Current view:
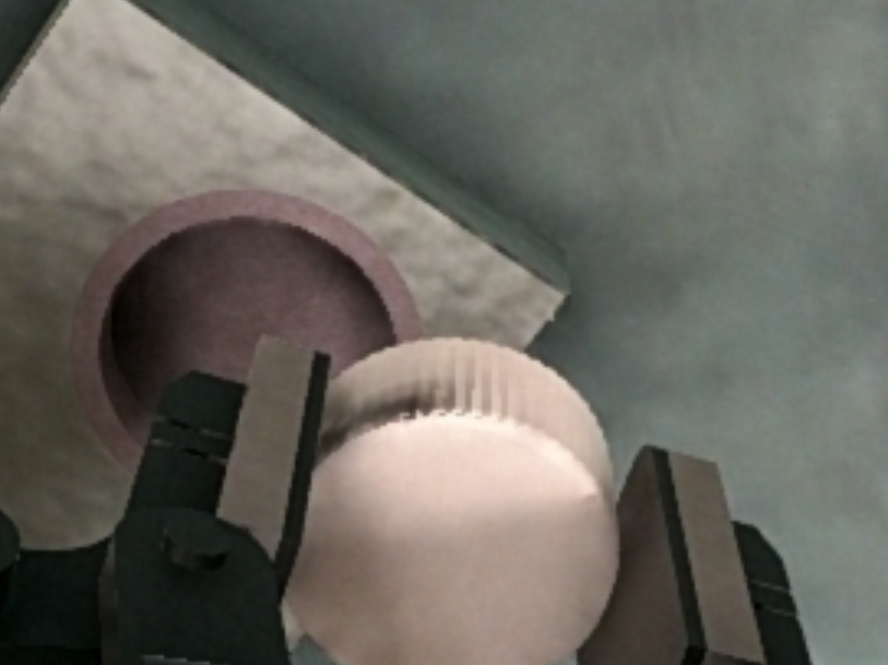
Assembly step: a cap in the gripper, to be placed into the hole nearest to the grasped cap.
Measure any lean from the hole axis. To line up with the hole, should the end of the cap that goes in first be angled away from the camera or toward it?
away

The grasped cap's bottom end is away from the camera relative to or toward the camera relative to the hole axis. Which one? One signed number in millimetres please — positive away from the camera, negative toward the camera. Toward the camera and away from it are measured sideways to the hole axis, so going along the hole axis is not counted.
-11.9

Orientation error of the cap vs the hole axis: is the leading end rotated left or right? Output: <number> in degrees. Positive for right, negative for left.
0
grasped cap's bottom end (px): (450,476)
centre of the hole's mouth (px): (248,358)
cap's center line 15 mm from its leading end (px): (447,558)
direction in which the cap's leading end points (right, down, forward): [-0.01, -0.46, 0.89]
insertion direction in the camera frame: [-0.03, -0.37, 0.93]
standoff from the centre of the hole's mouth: 52.7 mm
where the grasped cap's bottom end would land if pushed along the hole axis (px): (449,290)
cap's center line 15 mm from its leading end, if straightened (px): (450,545)
